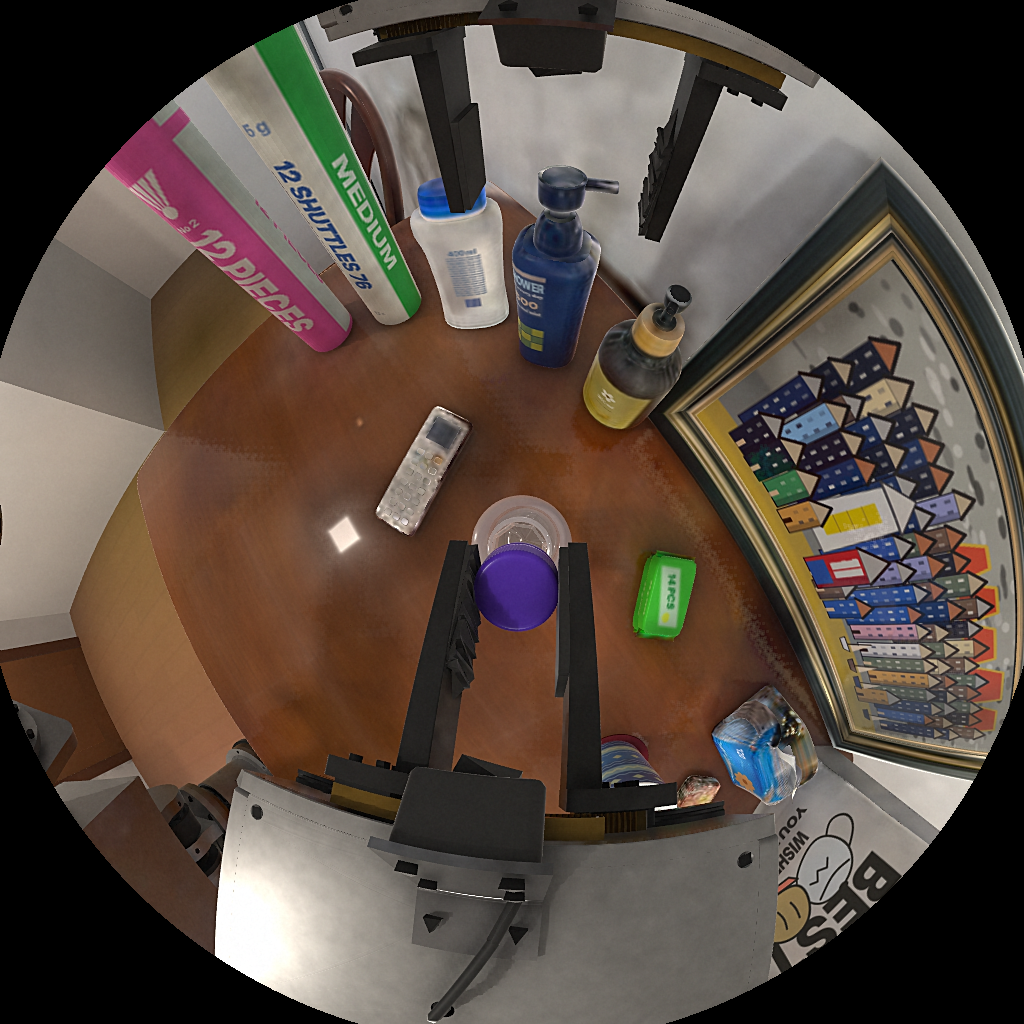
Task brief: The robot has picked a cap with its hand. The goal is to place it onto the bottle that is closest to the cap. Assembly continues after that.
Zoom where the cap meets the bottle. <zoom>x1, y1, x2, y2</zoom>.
<zoom>440, 490, 620, 670</zoom>
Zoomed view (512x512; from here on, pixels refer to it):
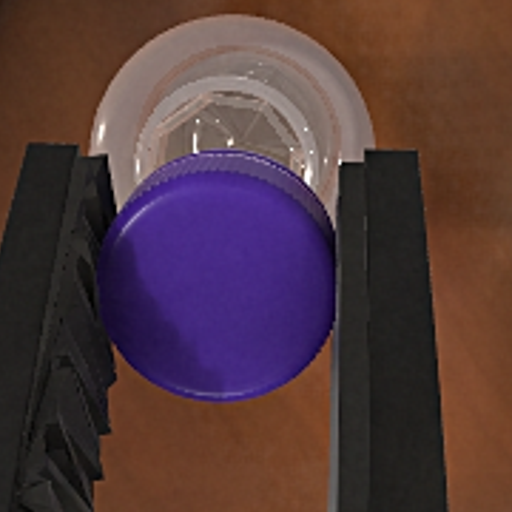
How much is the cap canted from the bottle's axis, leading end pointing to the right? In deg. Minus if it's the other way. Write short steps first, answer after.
Leading end at [225, 255]
10 mm back along its center line: [219, 278]
If it were straight, that would be at [223, 266]
The difference has a component of 3.5 px to the left
At about 8.02 px/mm, that's 3.5 / 8.02 = 0.4 mm
Its rear end leans asin(0.4 / 10) = 2° that way, so its leading end points to the right
Final answer: +2
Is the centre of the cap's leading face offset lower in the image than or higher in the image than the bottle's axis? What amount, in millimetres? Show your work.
Leading end at [225, 255], bottle at [222, 173]
Gap along the axis ≈ 18.0 mm
Pushed straight on, it lands at [229, 240]
Its miss has a component of 67.6 px toward the bottom of the picture
Scale that way ≈ 6.59 px/mm
Offset = 67.6 / 6.59 = 10.3 mm
Final answer: 10.3 mm lower
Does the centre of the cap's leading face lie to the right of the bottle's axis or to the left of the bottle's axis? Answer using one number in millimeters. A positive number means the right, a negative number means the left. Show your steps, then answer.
Leading end at [225, 255], bottle at [222, 173]
Gap along the axis ≈ 18.0 mm
Pushed straight on, it lands at [229, 240]
Its miss has a component of 6.4 px to the right
Scale that way ≈ 6.63 px/mm
Offset = 6.4 / 6.63 = 1.0 mm
Final answer: +1.0
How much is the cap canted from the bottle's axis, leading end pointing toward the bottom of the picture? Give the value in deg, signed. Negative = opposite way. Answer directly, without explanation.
-9
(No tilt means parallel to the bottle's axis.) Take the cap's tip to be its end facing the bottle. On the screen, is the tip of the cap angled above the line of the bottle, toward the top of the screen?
Yes
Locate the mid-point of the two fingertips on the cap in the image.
[224, 219]
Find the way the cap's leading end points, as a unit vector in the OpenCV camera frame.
[0.09, -0.10, 0.99]
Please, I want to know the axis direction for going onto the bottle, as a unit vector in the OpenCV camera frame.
[0.05, 0.06, 1.00]
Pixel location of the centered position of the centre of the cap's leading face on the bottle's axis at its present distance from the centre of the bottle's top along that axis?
[218, 179]
